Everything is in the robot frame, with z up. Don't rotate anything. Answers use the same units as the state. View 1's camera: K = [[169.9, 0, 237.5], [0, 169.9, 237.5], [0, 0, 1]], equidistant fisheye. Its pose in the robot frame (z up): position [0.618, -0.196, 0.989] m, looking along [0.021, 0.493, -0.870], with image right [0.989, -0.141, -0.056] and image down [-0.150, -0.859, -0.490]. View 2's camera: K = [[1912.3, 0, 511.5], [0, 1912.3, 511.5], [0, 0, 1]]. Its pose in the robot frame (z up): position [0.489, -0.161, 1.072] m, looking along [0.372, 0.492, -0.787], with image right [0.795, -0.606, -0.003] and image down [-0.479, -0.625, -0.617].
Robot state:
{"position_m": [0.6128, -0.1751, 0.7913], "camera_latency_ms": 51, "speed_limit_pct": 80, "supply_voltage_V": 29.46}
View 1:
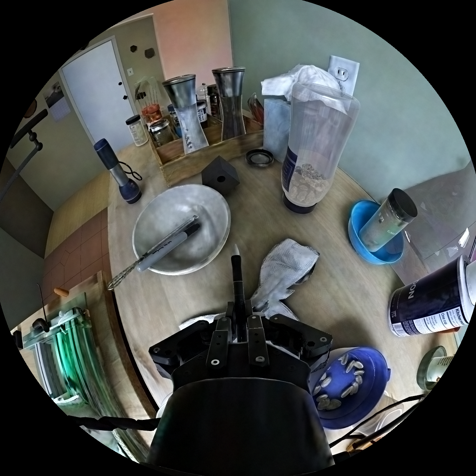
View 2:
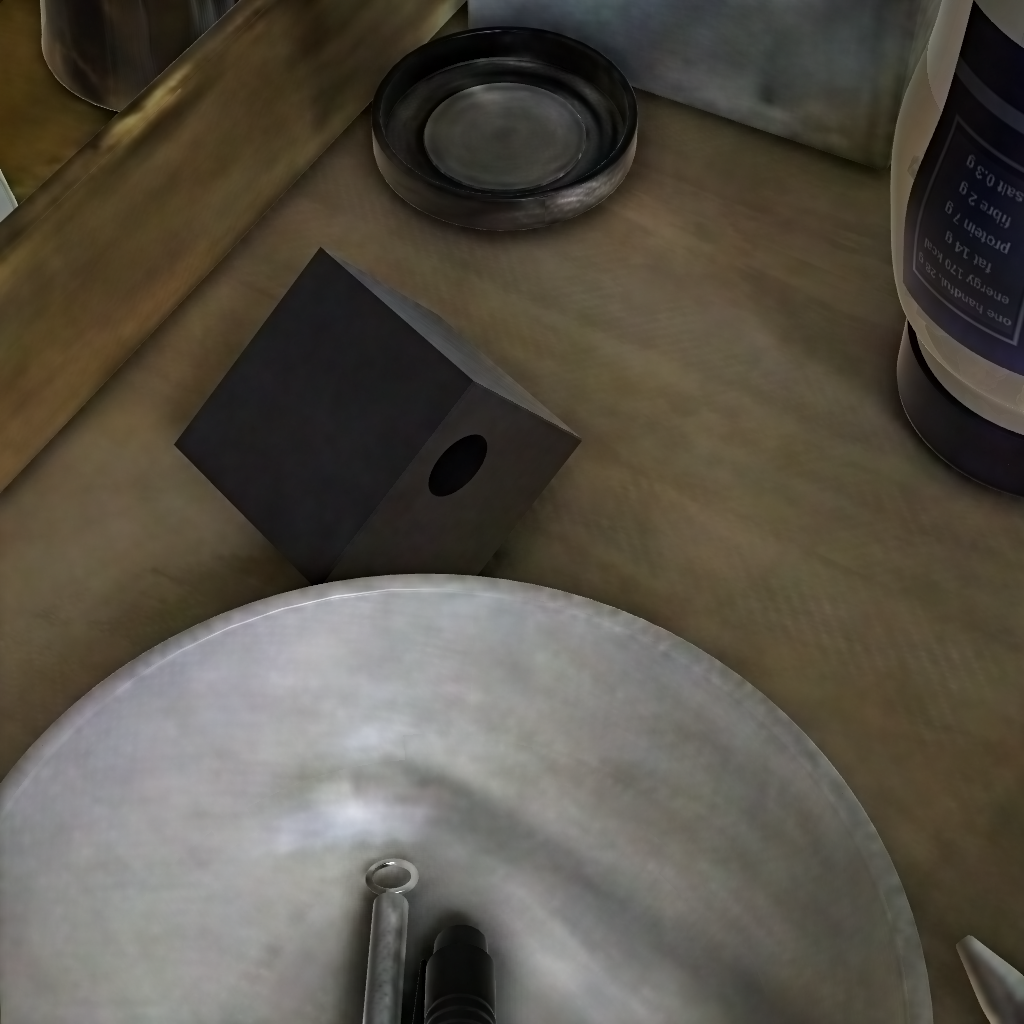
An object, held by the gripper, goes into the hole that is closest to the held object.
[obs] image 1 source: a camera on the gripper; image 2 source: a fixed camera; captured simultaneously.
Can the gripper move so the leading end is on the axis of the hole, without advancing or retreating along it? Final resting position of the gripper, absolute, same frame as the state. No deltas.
[0.6133, -0.1751, 0.7937]
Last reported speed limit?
80%
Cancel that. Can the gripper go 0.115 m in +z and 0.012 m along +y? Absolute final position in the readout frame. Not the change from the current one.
[0.6128, -0.1631, 0.9063]
